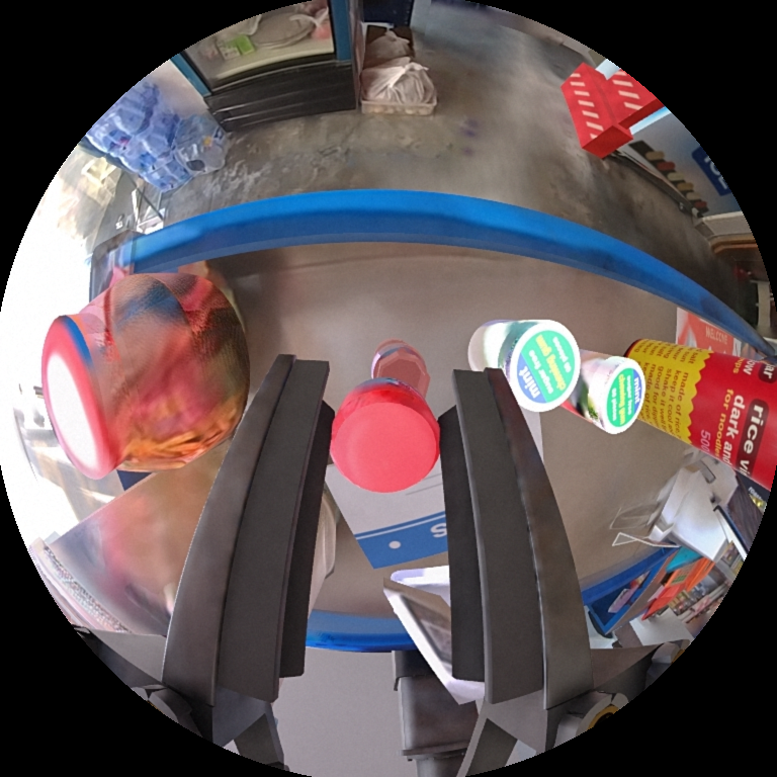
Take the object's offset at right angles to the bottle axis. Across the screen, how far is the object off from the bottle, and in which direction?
9 mm to the left
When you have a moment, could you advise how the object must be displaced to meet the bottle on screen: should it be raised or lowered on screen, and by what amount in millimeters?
Raised, 5 mm
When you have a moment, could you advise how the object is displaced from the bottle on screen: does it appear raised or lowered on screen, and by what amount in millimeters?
Lowered, 5 mm
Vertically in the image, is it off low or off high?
Low
